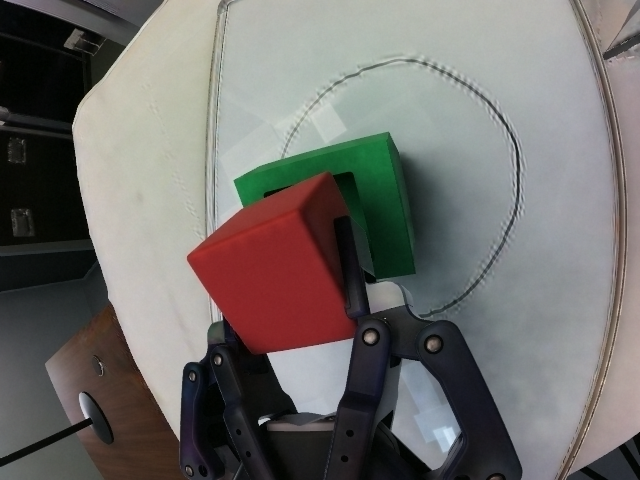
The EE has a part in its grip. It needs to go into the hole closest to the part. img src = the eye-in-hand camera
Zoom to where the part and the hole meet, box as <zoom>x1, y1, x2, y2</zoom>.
<zoom>190, 90, 440, 340</zoom>
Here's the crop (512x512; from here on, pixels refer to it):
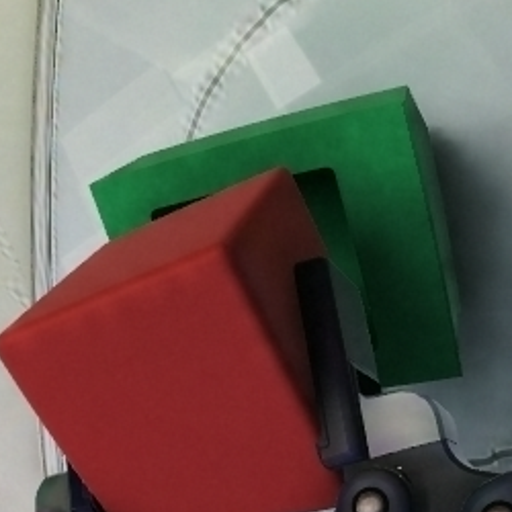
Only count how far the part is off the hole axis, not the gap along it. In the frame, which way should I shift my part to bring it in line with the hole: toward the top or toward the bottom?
bottom
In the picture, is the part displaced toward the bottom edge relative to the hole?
No
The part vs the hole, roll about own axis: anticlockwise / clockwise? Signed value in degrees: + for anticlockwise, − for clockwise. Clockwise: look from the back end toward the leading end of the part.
9
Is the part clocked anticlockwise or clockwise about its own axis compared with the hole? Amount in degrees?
9 deg anticlockwise
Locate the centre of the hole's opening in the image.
[264, 280]
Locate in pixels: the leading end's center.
[237, 299]
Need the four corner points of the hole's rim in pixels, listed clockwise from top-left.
[148, 211], [332, 165], [380, 350], [208, 375]
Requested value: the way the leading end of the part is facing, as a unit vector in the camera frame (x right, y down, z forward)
[0.21, -0.44, 0.87]
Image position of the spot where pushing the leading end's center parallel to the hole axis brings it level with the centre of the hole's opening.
[260, 264]
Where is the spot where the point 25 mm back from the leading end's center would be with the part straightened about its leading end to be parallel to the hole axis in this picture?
[204, 351]
